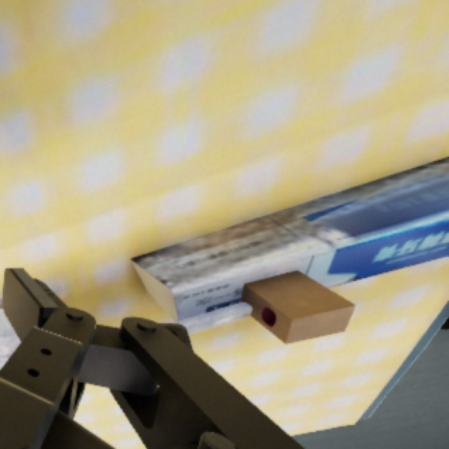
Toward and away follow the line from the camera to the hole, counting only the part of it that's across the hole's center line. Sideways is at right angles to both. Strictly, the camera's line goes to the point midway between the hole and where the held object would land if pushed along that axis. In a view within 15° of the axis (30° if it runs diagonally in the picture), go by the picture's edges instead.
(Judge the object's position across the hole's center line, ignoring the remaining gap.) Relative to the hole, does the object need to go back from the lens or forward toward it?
Forward toward the lens, 7 mm.
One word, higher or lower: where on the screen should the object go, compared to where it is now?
lower
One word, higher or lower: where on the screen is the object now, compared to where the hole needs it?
higher
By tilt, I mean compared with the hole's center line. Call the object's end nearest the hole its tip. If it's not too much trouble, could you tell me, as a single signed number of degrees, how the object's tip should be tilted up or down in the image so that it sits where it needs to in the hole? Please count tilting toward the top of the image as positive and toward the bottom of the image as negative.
-2°
